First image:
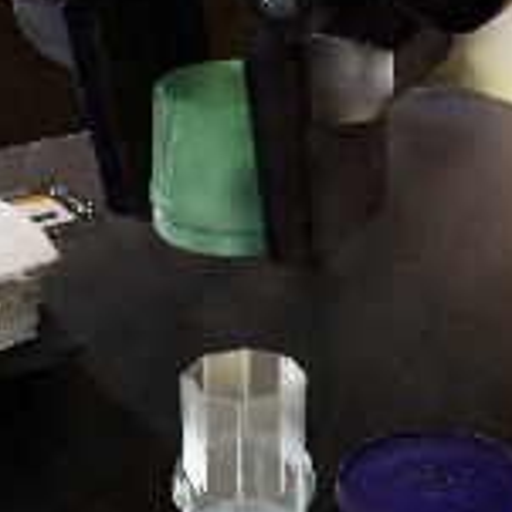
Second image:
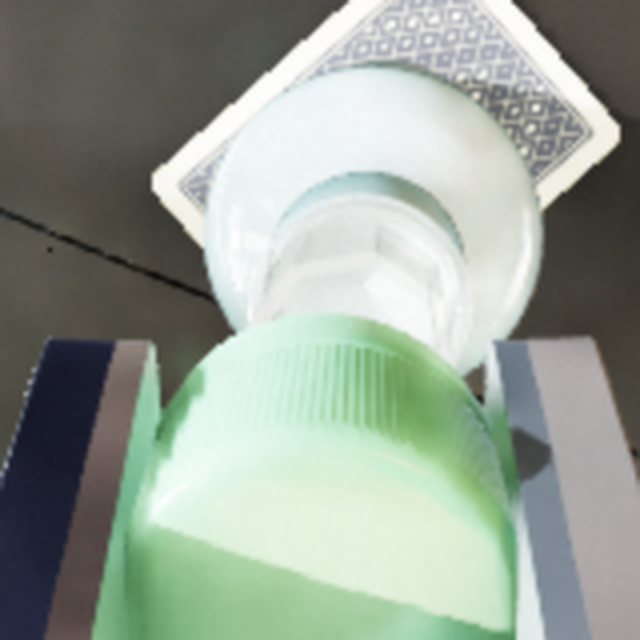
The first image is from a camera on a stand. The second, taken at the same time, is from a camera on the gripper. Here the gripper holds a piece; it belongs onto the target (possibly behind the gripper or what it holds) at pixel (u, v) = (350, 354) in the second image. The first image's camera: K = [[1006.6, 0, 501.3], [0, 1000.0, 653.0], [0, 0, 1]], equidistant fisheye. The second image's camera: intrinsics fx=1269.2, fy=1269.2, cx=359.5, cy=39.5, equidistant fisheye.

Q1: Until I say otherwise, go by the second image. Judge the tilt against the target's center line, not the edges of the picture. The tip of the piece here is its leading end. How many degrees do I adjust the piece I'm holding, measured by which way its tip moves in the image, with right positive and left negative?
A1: 4°
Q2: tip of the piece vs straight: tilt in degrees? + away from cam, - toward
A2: -4°
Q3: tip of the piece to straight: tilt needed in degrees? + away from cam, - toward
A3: +4°
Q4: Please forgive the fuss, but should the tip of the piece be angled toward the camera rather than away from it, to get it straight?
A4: No
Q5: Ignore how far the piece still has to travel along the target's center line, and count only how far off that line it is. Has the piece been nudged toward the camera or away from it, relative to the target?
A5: Away from it
